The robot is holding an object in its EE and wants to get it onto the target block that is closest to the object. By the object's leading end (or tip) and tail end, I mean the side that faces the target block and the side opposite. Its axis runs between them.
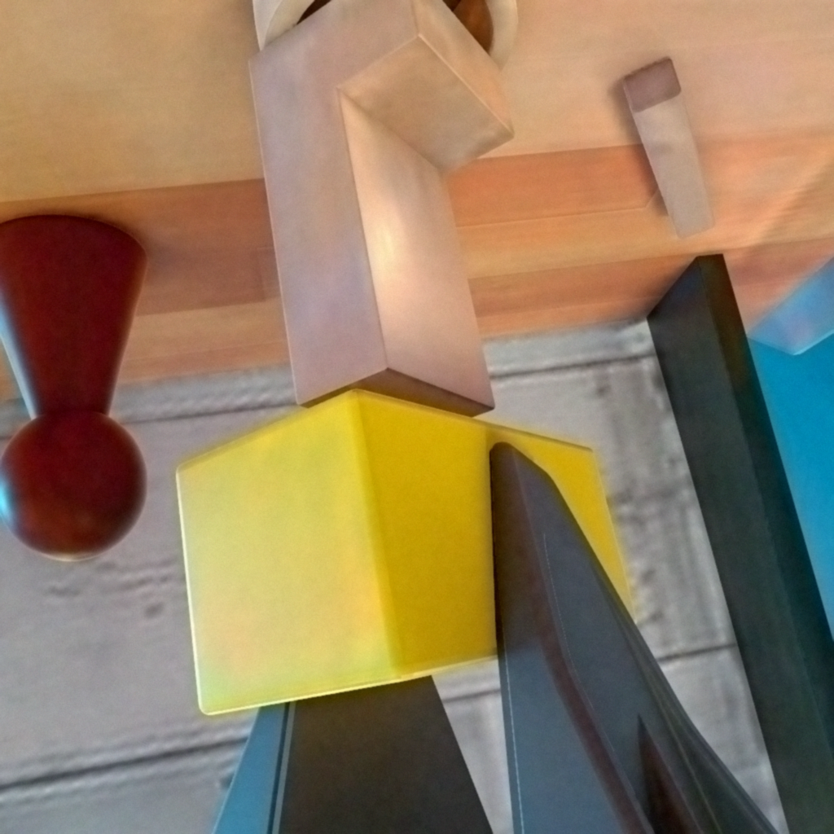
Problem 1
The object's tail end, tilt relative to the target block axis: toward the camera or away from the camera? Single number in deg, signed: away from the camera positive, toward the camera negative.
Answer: 1

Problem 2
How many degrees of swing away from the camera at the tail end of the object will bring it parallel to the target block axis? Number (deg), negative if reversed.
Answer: -1

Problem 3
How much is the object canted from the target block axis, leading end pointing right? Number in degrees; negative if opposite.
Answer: 0
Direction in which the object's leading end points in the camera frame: [-0.18, -0.94, 0.29]

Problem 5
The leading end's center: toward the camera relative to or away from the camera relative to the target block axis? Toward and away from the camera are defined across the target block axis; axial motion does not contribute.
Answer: Toward

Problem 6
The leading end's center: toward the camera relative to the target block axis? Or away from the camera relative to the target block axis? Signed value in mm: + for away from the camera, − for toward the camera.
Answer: -1.5
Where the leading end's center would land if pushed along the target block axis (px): [405, 405]

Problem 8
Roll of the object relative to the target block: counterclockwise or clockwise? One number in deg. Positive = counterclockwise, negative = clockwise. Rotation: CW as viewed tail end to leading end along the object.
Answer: 2
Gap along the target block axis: 7.3 mm
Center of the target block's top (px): [406, 408]
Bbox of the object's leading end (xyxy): [168, 383, 595, 493]
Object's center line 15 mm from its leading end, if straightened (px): [433, 562]
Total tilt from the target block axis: 1°
